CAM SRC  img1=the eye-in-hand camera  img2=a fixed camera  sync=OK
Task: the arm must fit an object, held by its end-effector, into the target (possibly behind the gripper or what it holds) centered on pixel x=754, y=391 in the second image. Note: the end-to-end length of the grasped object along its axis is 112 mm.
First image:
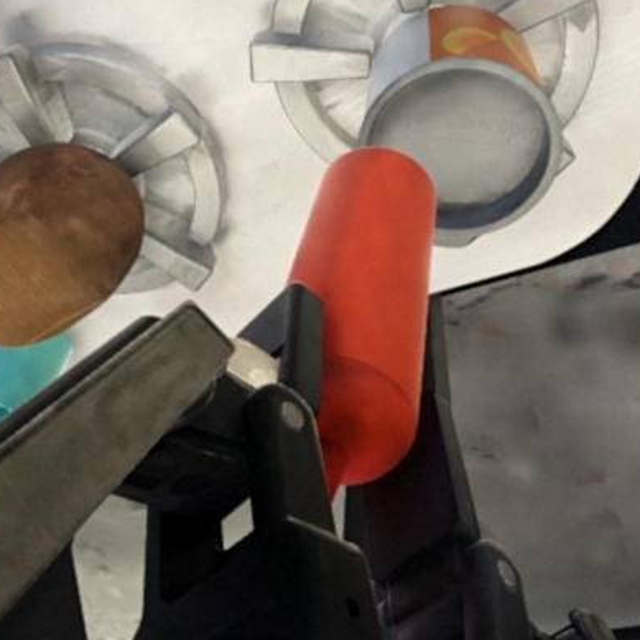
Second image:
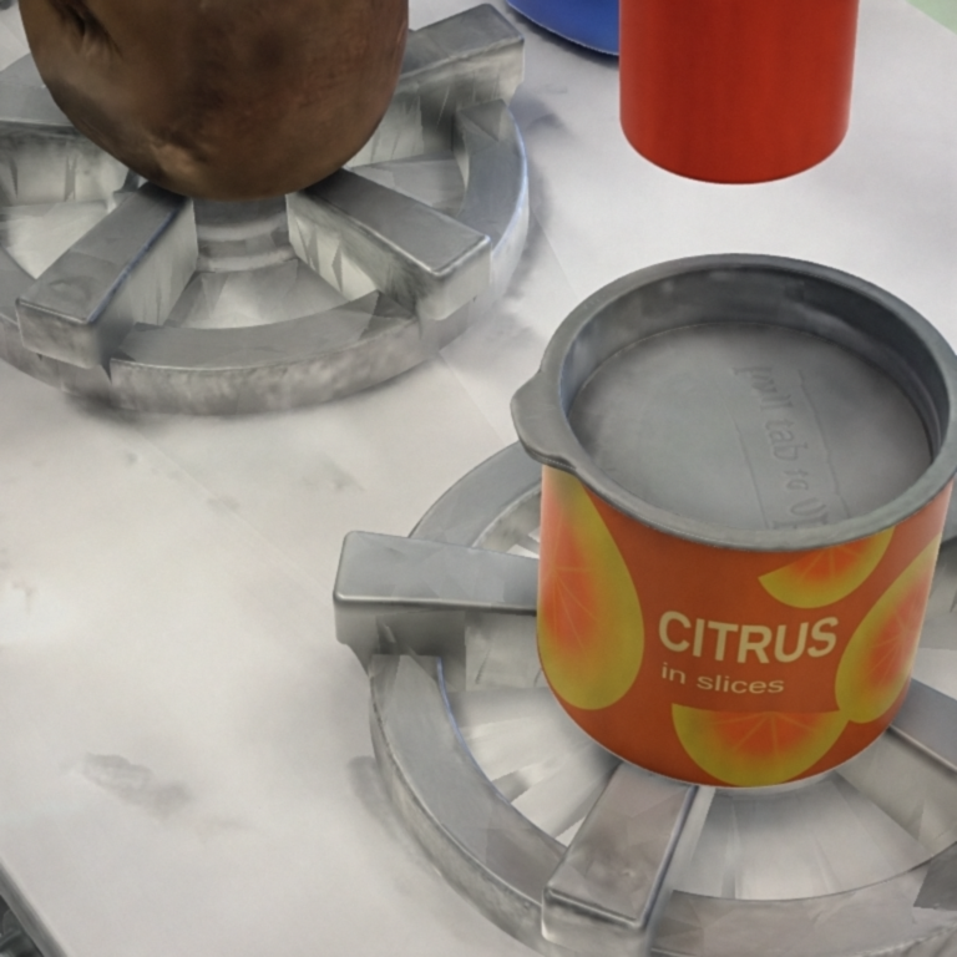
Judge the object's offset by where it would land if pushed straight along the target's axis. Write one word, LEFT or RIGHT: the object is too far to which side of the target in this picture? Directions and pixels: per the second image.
LEFT

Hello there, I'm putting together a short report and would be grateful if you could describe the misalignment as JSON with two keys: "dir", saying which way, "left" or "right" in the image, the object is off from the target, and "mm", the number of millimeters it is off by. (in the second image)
{"dir": "left", "mm": 7.3}

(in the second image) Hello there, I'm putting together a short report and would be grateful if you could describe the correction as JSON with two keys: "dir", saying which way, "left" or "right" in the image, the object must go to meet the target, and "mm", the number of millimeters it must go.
{"dir": "right", "mm": 7.3}

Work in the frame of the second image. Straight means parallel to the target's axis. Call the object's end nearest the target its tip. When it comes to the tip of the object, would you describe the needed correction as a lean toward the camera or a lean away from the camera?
Away

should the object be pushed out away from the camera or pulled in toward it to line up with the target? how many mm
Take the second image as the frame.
pulled in toward the camera, 24.4 mm

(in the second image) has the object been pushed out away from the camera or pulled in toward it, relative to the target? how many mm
pushed out away from the camera, 24.4 mm

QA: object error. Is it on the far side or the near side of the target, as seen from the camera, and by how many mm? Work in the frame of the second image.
Far side, 24.4 mm

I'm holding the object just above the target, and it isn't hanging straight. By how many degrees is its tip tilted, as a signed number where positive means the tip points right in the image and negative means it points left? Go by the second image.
3°
